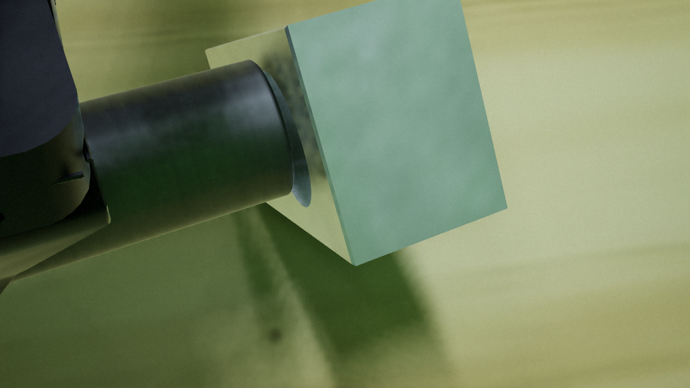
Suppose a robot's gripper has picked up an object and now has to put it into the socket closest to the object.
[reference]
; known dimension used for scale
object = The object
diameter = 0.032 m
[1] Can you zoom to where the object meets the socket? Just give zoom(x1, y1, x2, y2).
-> zoom(50, 0, 350, 300)
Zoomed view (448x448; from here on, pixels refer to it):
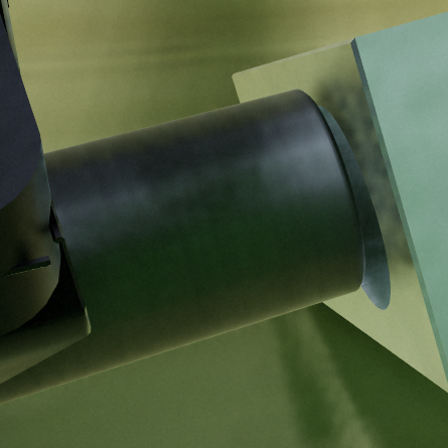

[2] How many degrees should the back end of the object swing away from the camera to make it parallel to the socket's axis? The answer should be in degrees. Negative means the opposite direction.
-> 2

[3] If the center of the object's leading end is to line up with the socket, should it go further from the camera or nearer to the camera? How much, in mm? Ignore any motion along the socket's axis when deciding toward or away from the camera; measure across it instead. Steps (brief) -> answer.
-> Leading end at (327, 190), socket at (349, 209)
Gap along the axis ≈ 2.5 mm
Pushed straight in, it lands at (342, 186)
Its miss has a component of 0.8 px nearer to the camera
Scale that way ≈ 1.32 px/mm
Offset = 0.8 / 1.32 = 0.6 mm
Answer: 0.6 mm further

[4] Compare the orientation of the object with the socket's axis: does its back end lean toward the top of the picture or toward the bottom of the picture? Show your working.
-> Leading end at (327, 190)
30 mm back along its center line: (133, 246)
If it were straight, that would be at (135, 251)
The difference has a component of 5.4 px toward the top of the picture
At about 6.91 px/mm, that's 5.4 / 6.91 = 0.8 mm
Its back end leans asin(0.8 / 30) = 2° that way, so its leading end points toward the bottom of the picture
Answer: up

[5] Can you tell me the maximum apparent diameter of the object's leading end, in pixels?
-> 210

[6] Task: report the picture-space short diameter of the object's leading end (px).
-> 47

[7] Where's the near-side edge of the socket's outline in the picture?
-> (372, 203)

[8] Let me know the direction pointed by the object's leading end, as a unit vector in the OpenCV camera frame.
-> [0.91, -0.30, 0.29]
